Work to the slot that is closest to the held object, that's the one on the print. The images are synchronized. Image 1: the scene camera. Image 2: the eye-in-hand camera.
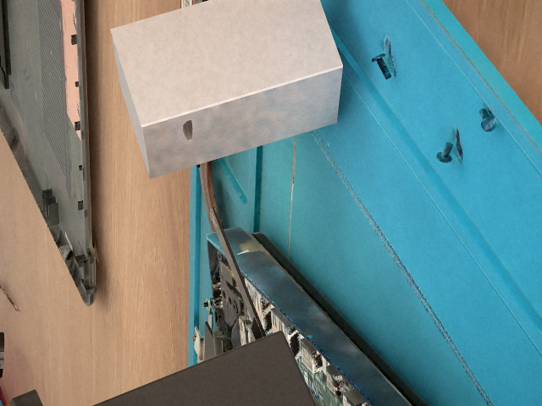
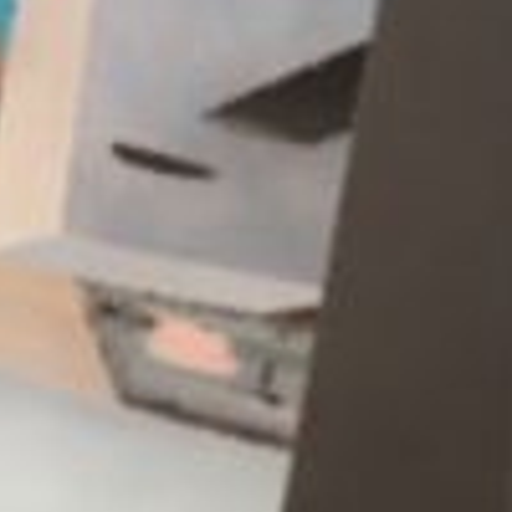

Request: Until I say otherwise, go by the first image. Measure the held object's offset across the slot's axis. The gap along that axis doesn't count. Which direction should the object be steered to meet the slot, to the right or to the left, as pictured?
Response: It should be steered to the right.
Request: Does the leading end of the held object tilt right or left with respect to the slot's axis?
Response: Left
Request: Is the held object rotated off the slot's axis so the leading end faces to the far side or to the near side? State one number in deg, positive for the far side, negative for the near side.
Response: -5
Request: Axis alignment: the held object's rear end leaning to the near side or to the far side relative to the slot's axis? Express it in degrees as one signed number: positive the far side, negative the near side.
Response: 5
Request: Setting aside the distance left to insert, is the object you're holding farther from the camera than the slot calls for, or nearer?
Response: Nearer
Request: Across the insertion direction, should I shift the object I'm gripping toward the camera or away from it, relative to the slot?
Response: I should shift it away from the camera.
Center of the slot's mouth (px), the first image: (187, 130)
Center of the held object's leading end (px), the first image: (211, 212)
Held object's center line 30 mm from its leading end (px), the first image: (251, 313)
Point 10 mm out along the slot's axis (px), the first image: (198, 163)
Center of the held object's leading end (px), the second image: (250, 134)
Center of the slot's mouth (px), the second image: (165, 164)
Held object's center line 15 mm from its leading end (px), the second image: (329, 102)
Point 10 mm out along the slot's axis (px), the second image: (201, 152)
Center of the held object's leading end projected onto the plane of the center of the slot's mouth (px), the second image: (153, 168)
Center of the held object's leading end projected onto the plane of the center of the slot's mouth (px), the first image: (184, 129)
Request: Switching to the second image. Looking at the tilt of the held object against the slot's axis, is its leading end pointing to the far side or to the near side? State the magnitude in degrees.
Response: Near side, 6°
